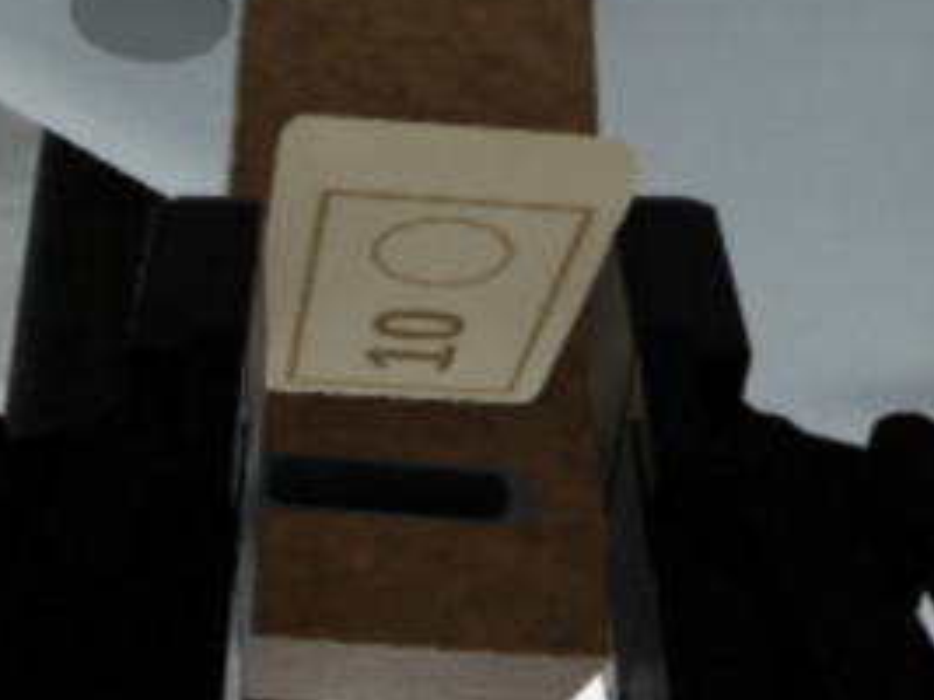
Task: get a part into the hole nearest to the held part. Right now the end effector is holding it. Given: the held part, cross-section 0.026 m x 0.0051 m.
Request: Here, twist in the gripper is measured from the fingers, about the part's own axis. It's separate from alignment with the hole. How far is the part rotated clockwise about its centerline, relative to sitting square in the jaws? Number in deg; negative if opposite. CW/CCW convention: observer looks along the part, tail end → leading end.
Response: -1
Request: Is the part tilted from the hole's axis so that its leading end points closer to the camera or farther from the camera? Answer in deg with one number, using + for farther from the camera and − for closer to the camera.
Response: -1
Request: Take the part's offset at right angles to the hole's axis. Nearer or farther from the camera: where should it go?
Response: farther
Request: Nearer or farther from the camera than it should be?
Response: nearer
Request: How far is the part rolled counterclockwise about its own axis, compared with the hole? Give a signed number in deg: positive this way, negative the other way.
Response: 2
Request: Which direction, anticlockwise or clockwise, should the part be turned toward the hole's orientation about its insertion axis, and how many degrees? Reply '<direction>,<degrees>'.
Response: clockwise,2
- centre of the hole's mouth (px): x=389, y=488
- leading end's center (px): x=393, y=378
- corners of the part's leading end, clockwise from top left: x=250, y=345, x=534, y=361, x=536, y=410, x=248, y=394
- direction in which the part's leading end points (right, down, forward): [-0.11, 0.46, 0.88]
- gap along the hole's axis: 37.5 mm
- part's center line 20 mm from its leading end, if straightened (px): x=431, y=272
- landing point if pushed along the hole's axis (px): x=341, y=522
